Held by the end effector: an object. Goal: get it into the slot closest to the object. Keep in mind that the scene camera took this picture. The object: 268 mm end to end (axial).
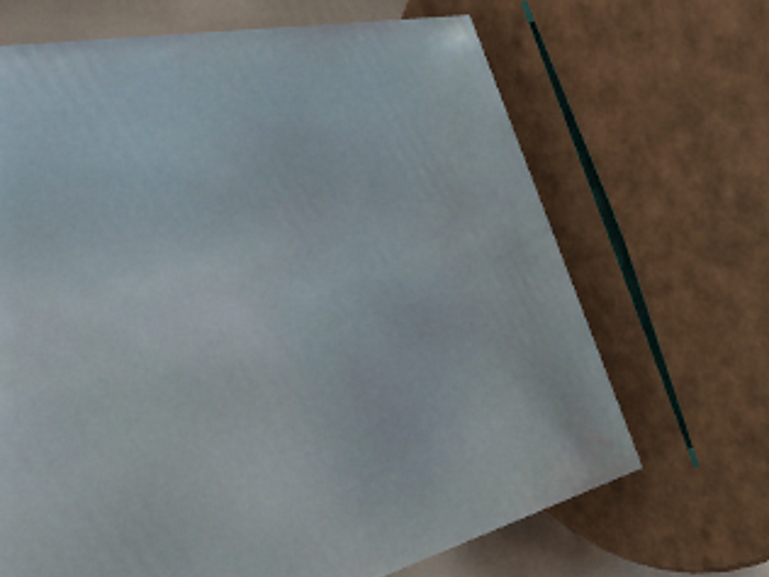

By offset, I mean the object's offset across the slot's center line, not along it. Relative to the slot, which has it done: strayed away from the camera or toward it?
toward

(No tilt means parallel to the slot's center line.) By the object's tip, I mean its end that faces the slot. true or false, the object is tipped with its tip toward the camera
true

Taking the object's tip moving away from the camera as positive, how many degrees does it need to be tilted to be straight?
4°

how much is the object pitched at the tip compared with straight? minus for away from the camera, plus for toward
+4°
